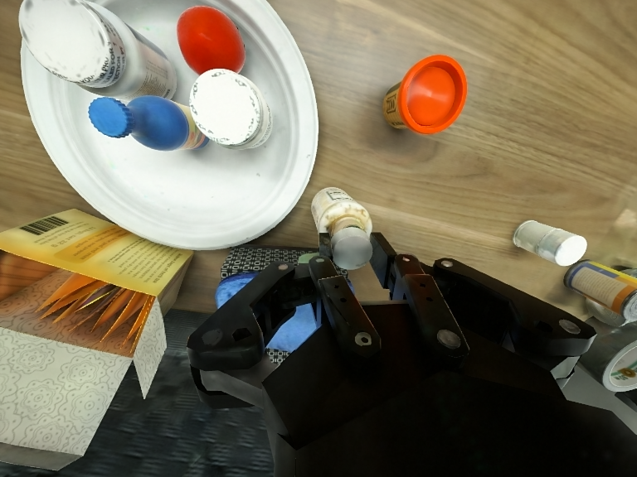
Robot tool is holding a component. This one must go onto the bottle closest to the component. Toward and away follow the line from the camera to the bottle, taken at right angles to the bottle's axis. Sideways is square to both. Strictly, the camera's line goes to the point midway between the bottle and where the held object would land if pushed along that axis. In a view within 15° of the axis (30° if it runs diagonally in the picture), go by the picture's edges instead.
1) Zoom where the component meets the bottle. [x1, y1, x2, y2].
[300, 210, 400, 310]
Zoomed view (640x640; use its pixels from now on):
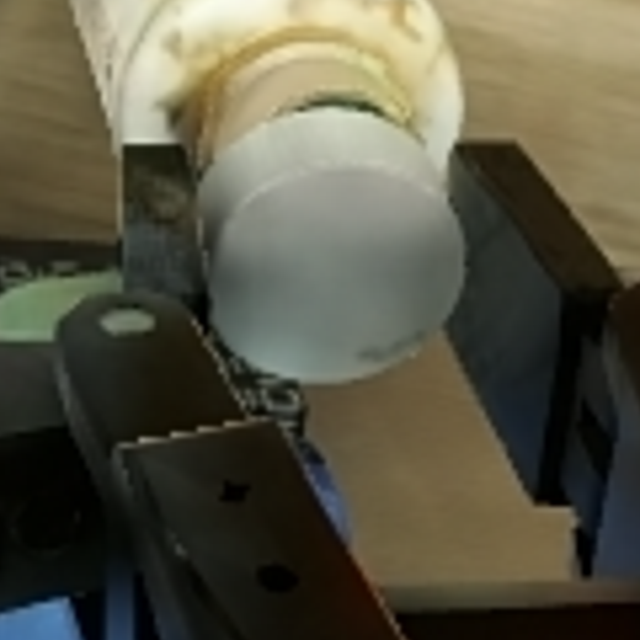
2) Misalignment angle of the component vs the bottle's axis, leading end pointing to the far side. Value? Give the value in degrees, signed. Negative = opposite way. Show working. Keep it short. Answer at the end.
If it were straight, the component would be seen about 27° from end-on
It's seen about 33° from end-on
Its rear end leans 33 - 27 = 6° to the far side, so its leading end points to the near side
Final answer: -6
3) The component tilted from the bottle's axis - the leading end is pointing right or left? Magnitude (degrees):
right, 7 degrees
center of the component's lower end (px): [316, 221]
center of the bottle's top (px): [332, 181]
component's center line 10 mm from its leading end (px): [332, 273]
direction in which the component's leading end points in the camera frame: [-0.06, -0.50, 0.87]
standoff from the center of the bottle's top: 4.3 mm
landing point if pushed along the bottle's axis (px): [307, 206]
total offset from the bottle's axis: 3.8 mm
